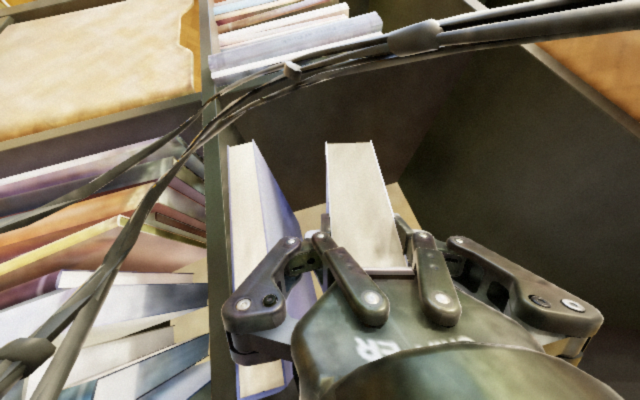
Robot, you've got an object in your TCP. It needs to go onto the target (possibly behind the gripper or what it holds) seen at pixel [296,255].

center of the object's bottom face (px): (328, 263)
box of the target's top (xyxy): [252, 137, 324, 387]
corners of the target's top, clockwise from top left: (252, 137), (299, 223), (324, 327), (288, 387)
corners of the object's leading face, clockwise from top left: (325, 140), (338, 380), (330, 357), (326, 235)
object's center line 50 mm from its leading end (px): (367, 262)
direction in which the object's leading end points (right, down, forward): [-1.00, 0.03, 0.02]
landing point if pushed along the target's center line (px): (299, 272)
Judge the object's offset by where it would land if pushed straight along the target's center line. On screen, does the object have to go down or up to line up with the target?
Up
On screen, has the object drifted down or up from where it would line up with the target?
Down
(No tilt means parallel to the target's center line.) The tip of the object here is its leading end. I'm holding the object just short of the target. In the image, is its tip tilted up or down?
Up
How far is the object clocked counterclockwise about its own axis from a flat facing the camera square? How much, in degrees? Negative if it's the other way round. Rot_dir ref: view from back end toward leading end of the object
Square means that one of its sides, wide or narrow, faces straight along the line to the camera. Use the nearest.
-19
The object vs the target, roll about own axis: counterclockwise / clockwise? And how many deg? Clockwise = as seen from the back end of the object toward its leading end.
clockwise, 9°
